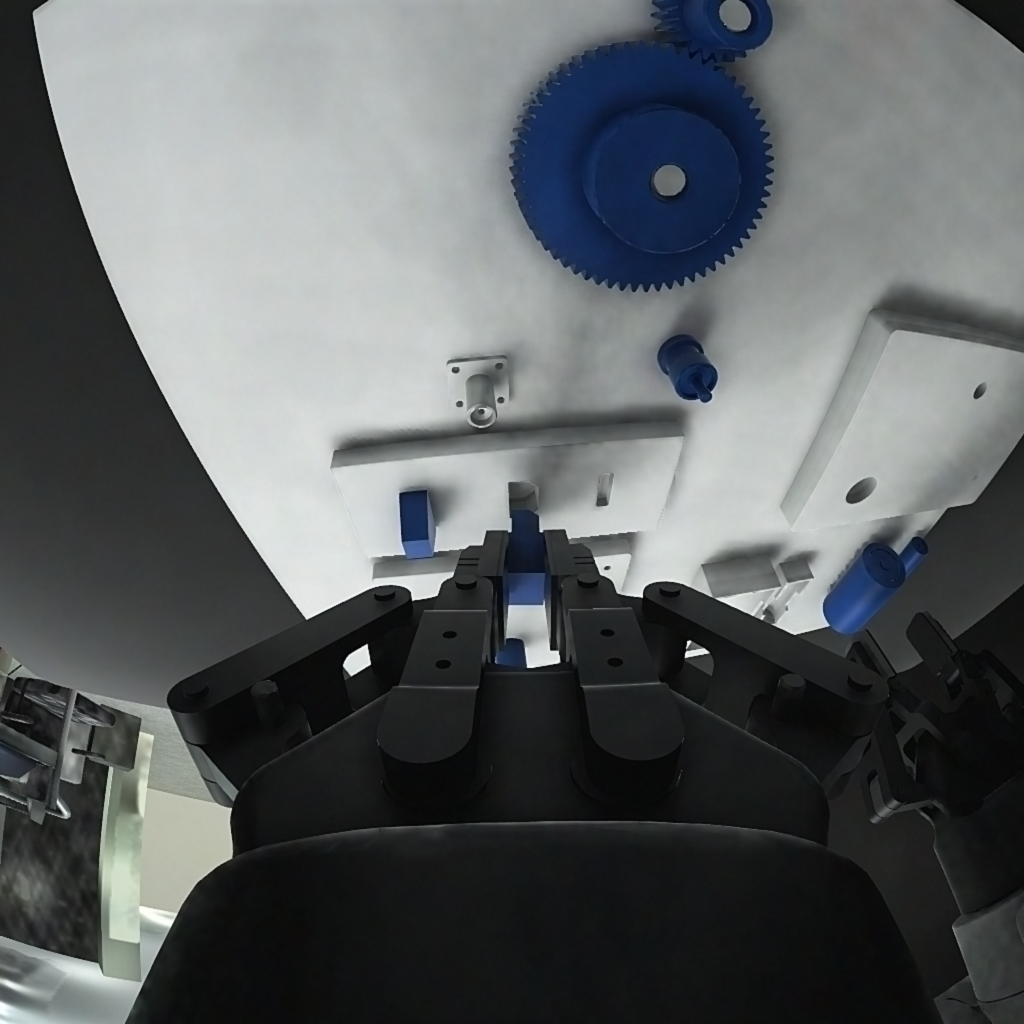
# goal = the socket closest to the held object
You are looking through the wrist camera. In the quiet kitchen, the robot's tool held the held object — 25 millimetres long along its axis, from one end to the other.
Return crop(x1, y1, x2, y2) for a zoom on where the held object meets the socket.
crop(450, 450, 620, 620)
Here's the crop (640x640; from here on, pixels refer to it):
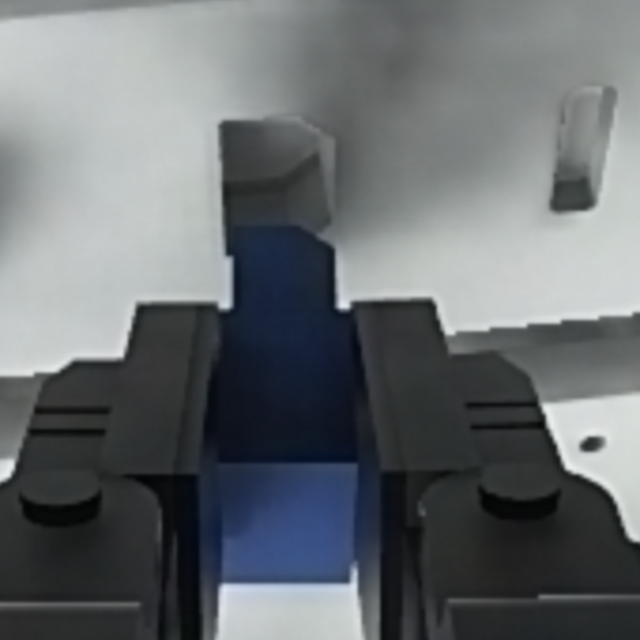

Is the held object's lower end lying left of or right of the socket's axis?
Left

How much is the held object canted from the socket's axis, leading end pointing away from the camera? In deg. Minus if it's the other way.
-1

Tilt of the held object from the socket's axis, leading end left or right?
Right

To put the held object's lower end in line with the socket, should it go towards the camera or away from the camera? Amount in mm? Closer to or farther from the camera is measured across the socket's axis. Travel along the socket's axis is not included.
5.1 mm towards

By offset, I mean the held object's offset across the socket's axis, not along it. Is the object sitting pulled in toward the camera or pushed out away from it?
Pushed out away from the camera, 5.1 mm.
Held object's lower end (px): [282, 285]
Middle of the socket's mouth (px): [277, 188]
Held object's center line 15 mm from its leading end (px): [284, 423]
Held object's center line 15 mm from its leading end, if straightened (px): [302, 420]
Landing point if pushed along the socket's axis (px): [273, 224]
